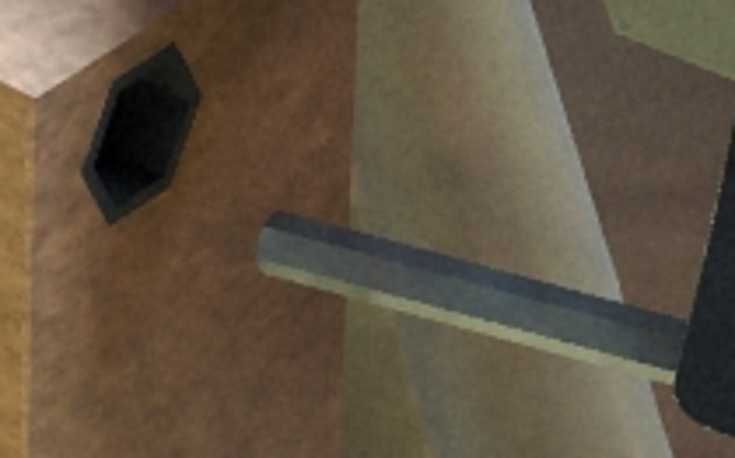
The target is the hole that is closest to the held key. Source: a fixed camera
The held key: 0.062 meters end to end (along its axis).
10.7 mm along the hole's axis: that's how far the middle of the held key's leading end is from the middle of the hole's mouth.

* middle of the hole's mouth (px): x=141, y=134
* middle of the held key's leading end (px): x=269, y=241
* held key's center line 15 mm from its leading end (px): x=472, y=296
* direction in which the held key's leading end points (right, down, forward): [-0.90, -0.25, 0.35]
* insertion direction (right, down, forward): [-0.77, -0.39, 0.51]
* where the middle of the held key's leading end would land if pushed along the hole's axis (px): x=147, y=180
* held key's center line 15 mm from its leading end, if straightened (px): x=443, y=327

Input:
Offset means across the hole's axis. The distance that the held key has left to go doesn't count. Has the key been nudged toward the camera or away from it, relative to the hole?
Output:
Away from it

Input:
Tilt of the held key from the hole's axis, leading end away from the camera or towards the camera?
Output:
towards

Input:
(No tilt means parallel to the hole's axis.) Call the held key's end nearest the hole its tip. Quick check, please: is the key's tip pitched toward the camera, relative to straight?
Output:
Yes

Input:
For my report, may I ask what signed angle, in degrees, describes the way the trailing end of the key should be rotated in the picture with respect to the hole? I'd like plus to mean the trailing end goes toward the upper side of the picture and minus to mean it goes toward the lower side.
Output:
-10°

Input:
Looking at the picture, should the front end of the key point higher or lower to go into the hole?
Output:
higher

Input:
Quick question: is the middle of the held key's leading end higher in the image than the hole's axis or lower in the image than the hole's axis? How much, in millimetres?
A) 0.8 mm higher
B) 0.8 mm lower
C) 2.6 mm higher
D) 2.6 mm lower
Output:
D

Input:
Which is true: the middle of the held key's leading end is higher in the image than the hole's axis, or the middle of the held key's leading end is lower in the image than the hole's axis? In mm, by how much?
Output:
2.6 mm lower
